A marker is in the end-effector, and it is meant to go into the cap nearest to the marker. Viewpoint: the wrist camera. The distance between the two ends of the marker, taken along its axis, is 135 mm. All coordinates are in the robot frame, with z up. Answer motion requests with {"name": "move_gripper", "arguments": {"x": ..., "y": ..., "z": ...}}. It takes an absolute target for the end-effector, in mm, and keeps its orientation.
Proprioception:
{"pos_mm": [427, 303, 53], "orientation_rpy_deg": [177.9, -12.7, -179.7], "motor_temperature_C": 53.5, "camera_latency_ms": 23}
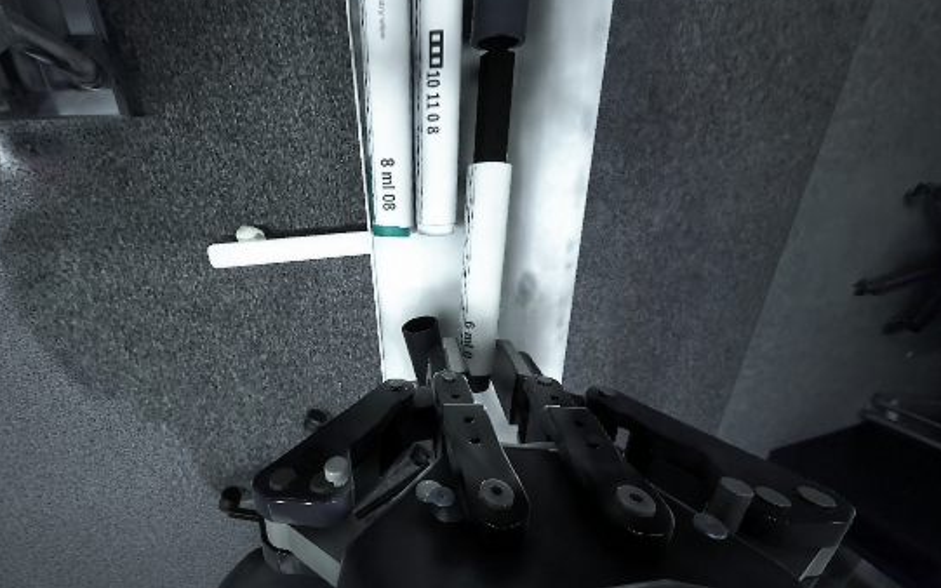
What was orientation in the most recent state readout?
[177.9, -12.7, -179.7]

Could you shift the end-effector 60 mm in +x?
{"name": "move_gripper", "arguments": {"x": 487, "y": 303, "z": 53}}
